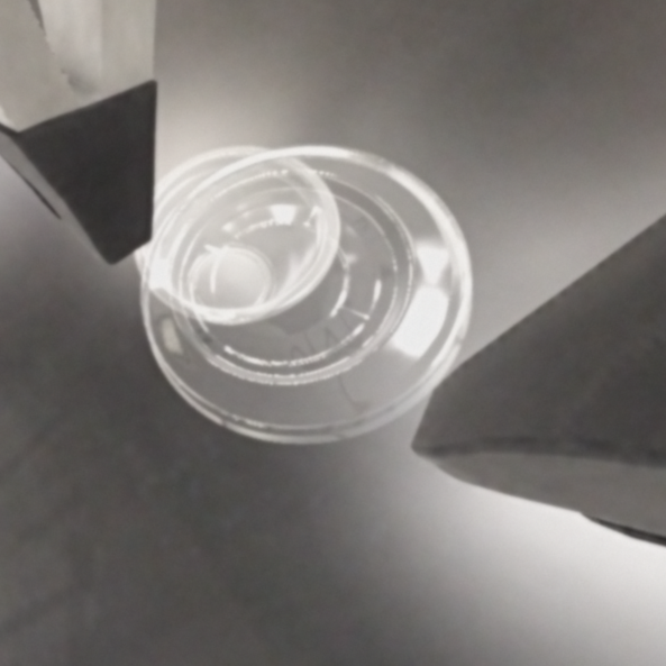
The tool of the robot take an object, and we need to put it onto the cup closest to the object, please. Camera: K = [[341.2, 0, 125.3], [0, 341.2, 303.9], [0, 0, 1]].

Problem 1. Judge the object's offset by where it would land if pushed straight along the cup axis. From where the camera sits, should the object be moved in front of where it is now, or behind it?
behind
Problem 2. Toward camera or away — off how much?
19 mm toward the camera.
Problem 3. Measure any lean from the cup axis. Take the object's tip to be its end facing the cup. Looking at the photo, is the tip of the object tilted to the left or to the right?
To the right.
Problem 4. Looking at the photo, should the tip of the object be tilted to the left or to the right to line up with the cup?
To the left.
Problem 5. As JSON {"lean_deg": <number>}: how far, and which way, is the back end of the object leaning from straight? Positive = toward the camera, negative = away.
{"lean_deg": 4.1}
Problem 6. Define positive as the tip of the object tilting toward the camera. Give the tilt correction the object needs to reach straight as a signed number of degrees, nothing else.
4.1
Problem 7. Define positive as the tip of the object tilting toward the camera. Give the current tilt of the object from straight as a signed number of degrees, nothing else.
-4.1
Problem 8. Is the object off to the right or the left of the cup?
It's off to the right.
